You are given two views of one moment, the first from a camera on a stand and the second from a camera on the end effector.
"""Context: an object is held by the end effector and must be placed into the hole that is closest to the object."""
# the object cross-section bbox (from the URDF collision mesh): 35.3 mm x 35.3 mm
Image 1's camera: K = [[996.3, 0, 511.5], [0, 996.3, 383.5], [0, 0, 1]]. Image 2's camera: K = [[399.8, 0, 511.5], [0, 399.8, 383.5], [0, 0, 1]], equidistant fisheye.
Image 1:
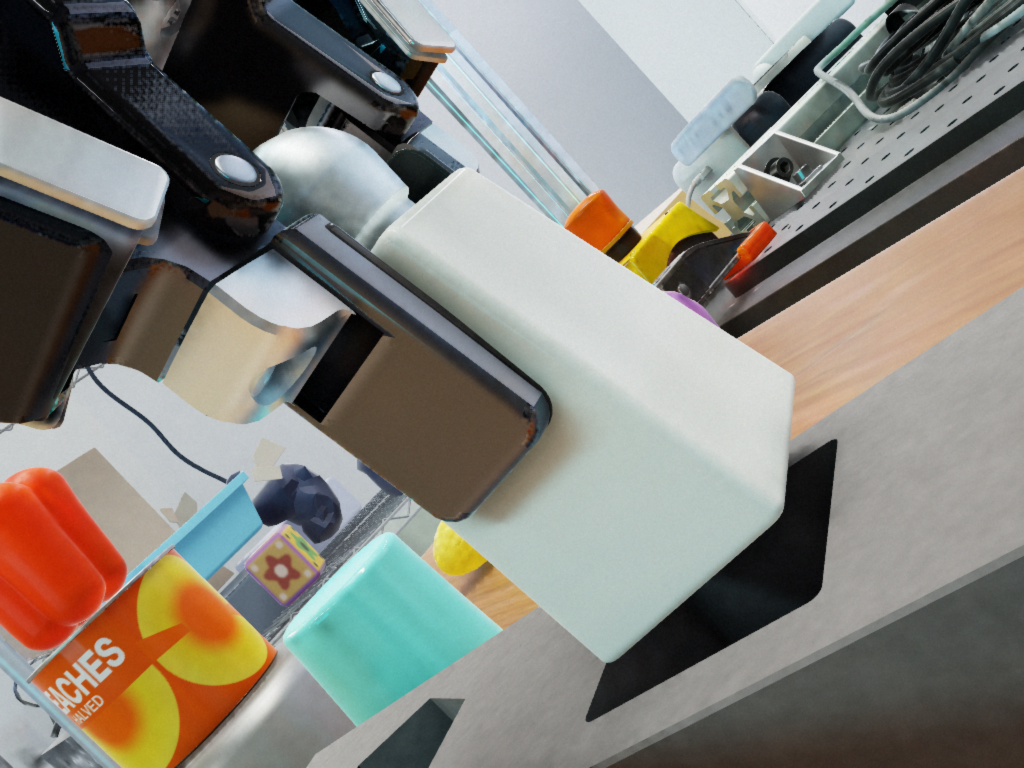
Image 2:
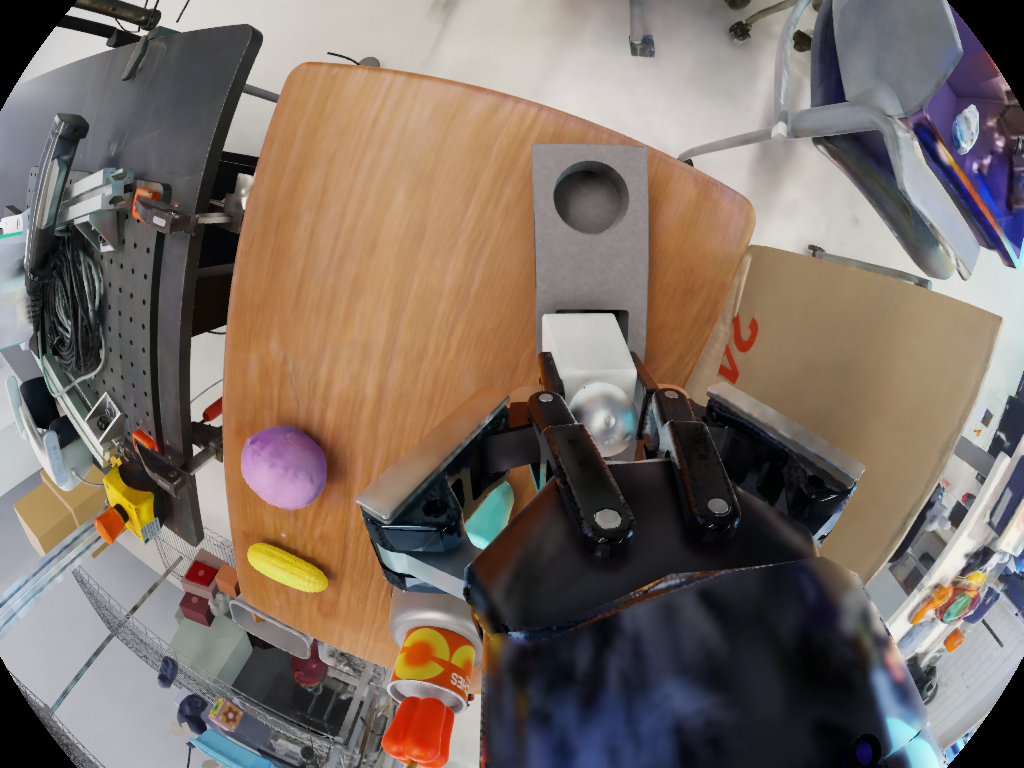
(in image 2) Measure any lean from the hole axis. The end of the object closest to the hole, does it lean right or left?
It leans left.

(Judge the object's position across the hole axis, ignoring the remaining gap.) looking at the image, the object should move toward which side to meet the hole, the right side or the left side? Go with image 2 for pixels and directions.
the right side

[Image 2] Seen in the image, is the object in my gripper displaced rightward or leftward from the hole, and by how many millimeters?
Leftward, 7.7 mm

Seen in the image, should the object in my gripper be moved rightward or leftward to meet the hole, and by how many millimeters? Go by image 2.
Rightward, 7.7 mm

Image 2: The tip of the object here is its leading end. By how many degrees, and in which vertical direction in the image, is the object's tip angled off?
9° up

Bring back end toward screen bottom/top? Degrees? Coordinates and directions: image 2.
Toward screen top, 9°
